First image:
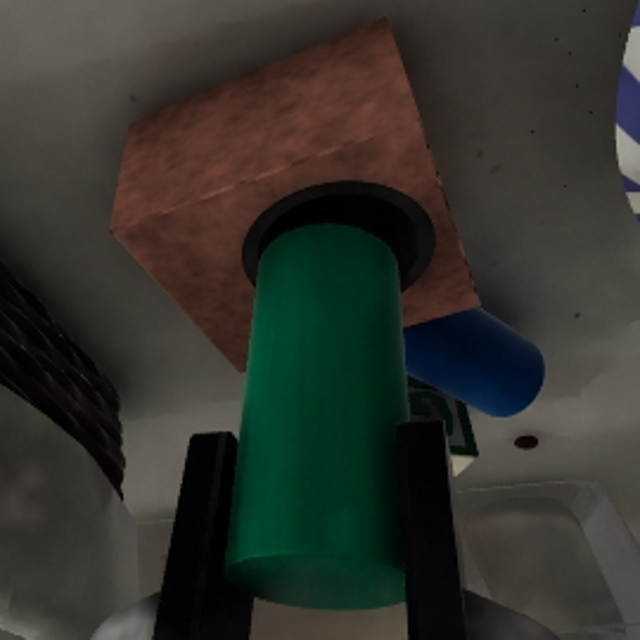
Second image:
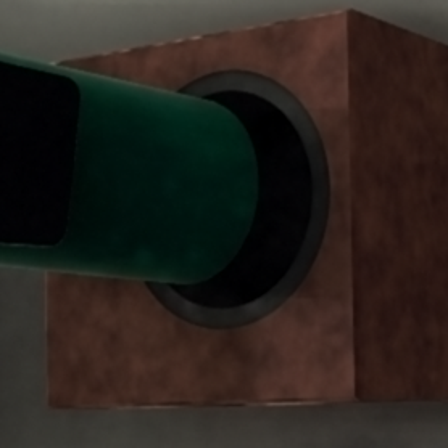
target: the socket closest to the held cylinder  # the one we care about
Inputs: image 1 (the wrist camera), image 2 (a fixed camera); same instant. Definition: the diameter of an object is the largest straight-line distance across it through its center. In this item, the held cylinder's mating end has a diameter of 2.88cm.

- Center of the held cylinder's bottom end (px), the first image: [327, 271]
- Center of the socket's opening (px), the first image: [338, 254]
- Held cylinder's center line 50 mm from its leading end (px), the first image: [322, 515]
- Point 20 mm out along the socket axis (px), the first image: [349, 331]
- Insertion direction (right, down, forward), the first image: [-0.04, -0.74, 0.67]
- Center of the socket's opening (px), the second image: [223, 199]
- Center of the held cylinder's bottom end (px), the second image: [193, 192]
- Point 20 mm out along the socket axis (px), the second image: [136, 185]
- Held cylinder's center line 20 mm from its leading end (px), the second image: [91, 174]
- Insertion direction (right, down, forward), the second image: [0.50, 0.02, 0.87]
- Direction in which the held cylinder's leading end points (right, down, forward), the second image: [0.59, 0.04, 0.80]
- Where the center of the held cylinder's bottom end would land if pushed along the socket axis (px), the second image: [210, 195]
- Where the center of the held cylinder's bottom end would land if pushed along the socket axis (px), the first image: [325, 255]
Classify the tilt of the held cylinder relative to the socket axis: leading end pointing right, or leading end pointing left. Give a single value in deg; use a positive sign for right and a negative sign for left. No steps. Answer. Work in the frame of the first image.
7
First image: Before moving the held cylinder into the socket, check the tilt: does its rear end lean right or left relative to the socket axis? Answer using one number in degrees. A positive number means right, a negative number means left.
-7
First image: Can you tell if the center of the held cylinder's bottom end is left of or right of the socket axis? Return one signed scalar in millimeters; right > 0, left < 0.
-3
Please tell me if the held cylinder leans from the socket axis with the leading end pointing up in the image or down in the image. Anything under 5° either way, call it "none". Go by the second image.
none
